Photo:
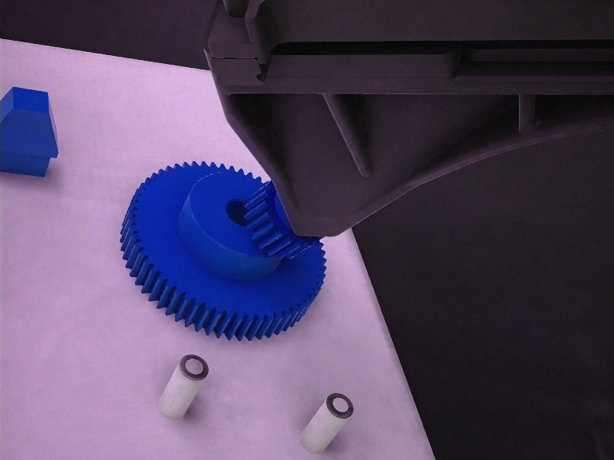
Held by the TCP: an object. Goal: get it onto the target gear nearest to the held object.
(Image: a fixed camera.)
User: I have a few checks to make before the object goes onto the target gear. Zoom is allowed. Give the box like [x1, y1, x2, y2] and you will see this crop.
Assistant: [120, 50, 390, 320]
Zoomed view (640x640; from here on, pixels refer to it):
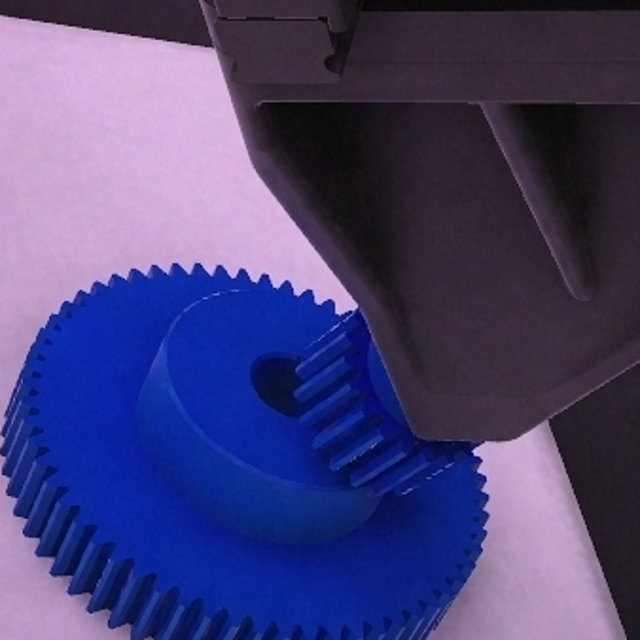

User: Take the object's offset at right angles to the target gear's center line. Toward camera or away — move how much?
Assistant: 3.4 mm away from the camera.
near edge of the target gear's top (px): (245, 467)
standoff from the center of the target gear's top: 5.2 mm
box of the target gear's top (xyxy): [162, 286, 416, 489]
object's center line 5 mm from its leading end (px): (394, 395)
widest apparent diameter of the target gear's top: 270 px
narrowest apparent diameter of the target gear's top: 179 px
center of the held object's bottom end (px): (370, 411)
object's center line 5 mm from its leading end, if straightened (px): (385, 384)
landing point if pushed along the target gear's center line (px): (354, 439)
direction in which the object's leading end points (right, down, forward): [-0.60, 0.38, 0.71]

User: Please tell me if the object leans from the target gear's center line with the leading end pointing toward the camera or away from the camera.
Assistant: away

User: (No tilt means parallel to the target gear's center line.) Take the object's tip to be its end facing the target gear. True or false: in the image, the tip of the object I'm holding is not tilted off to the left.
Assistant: False

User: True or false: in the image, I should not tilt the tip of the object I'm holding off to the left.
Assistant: True

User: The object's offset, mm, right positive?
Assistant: 9.9 mm

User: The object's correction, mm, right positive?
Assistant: -9.9 mm
